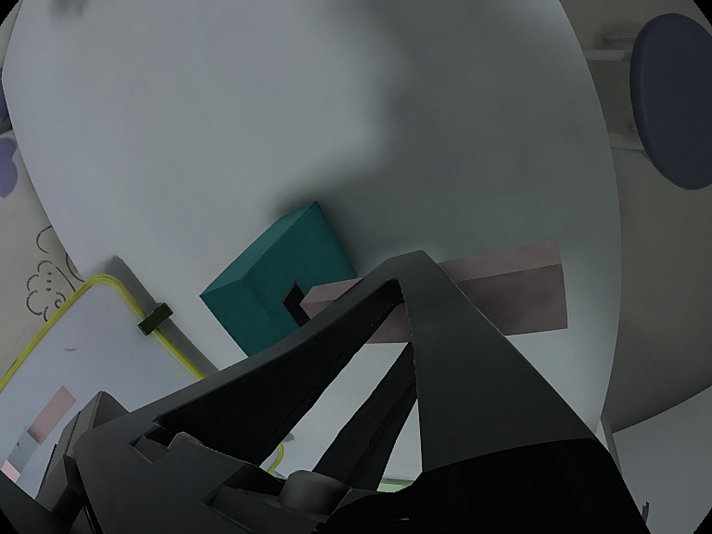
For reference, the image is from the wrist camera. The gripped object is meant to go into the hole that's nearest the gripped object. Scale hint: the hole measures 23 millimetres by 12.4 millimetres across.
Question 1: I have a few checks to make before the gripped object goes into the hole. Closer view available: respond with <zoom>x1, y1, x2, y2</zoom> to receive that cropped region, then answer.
<zoom>200, 154, 580, 534</zoom>
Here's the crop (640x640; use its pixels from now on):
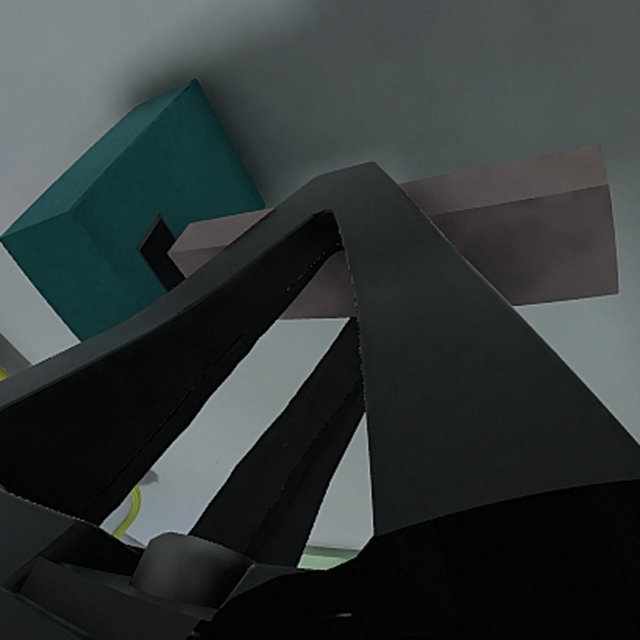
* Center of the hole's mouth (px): (176, 272)
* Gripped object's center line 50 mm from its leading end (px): (441, 247)
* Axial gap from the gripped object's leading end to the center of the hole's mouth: 12.1 mm
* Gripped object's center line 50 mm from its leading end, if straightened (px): (447, 209)
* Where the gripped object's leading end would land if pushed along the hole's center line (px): (159, 283)
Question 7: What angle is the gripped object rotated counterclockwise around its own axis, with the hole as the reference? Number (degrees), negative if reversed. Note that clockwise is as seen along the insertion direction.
2
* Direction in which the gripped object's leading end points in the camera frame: [-0.78, 0.17, 0.61]
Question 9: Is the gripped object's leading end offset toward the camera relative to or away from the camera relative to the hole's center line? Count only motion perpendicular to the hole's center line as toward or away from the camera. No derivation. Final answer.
Toward
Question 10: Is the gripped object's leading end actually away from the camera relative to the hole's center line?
No
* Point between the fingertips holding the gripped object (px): (378, 246)
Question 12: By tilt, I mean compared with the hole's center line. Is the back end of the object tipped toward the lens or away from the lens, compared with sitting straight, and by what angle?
Toward the lens, 13°
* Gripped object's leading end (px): (204, 272)
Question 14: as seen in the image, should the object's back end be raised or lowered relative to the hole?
it should be raised.
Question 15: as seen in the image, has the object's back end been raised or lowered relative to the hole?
it's been lowered.
